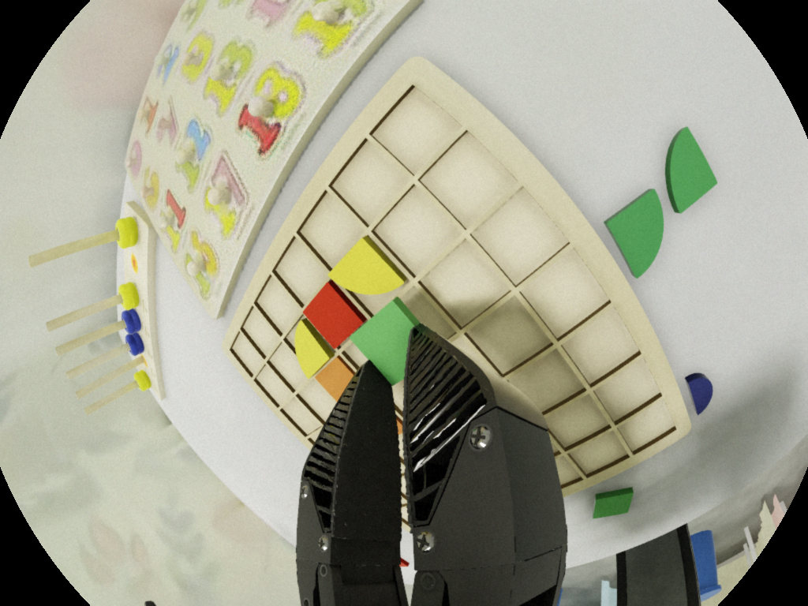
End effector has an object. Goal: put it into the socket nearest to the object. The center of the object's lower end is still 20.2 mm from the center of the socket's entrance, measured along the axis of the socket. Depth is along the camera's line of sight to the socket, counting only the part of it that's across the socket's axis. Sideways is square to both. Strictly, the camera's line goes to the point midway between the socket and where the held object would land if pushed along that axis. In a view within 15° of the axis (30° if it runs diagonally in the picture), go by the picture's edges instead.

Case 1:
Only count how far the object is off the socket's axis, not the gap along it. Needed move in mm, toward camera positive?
-2.4 mm

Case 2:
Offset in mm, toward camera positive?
2.4 mm

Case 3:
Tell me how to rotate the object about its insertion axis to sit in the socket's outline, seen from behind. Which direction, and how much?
Counterclockwise, 2 degrees

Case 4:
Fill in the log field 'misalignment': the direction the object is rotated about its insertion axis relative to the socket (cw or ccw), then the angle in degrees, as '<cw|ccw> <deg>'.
cw 2

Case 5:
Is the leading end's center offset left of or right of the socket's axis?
Left

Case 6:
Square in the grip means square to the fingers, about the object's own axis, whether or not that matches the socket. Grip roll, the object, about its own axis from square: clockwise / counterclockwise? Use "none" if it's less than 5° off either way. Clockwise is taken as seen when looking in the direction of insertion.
none
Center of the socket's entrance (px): x=414, y=327
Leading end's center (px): x=396, y=341
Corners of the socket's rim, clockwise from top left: x=374, y=321, x=414, y=284, x=457, y=333, x=413, y=364
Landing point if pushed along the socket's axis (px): x=413, y=321
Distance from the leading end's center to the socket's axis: 3.1 mm
